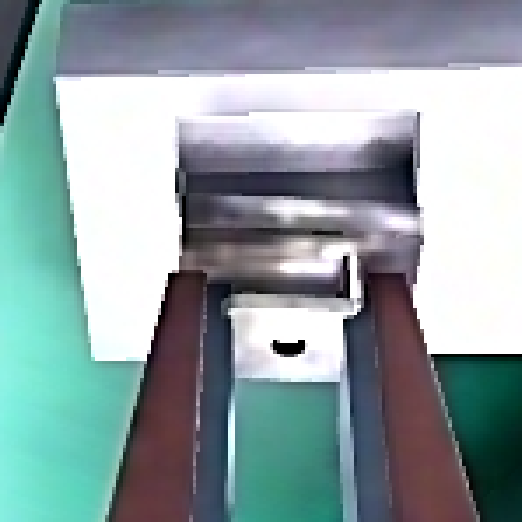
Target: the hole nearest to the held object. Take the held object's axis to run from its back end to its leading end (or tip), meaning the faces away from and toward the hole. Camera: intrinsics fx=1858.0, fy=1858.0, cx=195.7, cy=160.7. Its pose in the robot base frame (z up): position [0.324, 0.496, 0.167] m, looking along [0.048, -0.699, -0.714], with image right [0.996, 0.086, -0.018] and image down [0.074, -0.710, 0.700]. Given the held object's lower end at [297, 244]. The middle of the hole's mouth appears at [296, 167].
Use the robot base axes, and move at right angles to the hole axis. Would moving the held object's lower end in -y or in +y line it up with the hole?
+y
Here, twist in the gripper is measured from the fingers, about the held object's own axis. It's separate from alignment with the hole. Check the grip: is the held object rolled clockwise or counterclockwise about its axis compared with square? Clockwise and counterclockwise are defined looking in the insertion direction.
clockwise
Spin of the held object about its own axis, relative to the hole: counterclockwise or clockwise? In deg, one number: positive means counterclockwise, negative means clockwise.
-5
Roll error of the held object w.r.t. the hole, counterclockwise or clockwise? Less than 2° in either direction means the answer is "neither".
clockwise
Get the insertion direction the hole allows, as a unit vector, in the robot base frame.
[0.00, 0.00, -1.00]
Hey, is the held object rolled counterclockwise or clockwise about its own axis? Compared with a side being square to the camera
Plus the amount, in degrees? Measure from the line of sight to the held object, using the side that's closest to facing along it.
clockwise, 5°
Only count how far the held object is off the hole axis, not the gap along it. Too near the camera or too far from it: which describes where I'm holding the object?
Too far from it.
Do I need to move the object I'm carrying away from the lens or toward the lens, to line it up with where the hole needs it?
I need to move it toward the lens.
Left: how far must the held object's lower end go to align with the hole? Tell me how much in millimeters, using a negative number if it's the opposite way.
-0.2
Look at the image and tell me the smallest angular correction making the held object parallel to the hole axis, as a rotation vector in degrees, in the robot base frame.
[-1, 0, 0]
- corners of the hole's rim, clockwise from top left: [169, 115], [422, 109], [417, 216], [177, 221]
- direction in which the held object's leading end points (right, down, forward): [0.03, -0.71, 0.70]
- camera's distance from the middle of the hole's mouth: 21.7 cm
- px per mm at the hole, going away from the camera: 6.1
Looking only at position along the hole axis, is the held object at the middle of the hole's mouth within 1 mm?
no
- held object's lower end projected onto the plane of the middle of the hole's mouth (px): [295, 180]
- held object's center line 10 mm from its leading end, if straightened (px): [299, 311]
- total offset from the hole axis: 2.1 mm
